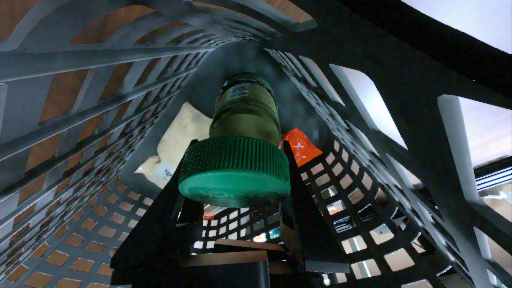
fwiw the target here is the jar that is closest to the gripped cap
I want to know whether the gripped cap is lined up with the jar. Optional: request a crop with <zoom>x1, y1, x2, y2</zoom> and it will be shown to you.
<zoom>150, 70, 330, 250</zoom>
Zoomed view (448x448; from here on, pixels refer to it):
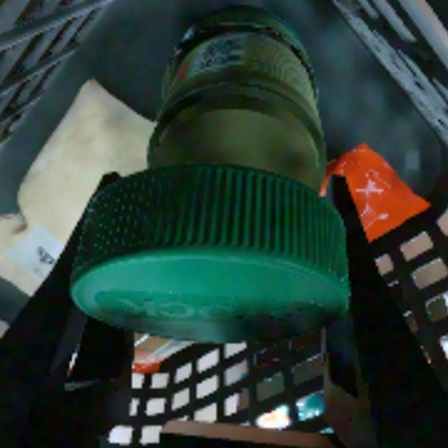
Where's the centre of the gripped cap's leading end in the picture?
(218, 237)
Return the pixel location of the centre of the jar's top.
(236, 187)
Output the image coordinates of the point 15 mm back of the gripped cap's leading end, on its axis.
(214, 291)
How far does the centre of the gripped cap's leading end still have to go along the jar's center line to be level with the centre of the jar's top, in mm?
32.1 mm
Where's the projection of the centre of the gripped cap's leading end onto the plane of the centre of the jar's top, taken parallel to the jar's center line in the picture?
(227, 169)
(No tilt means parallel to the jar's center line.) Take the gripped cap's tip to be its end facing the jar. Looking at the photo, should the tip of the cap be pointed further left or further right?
It should be pointed further right.
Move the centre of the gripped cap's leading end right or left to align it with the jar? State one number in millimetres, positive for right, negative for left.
3.7
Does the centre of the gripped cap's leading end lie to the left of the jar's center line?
yes
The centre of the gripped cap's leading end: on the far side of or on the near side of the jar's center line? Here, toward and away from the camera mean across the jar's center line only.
near side
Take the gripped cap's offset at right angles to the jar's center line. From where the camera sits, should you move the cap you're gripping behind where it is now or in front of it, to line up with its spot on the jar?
Behind
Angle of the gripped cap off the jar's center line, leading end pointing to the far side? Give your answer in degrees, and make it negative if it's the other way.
-17.2
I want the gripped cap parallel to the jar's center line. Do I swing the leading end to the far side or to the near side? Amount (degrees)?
17.2° to the far side
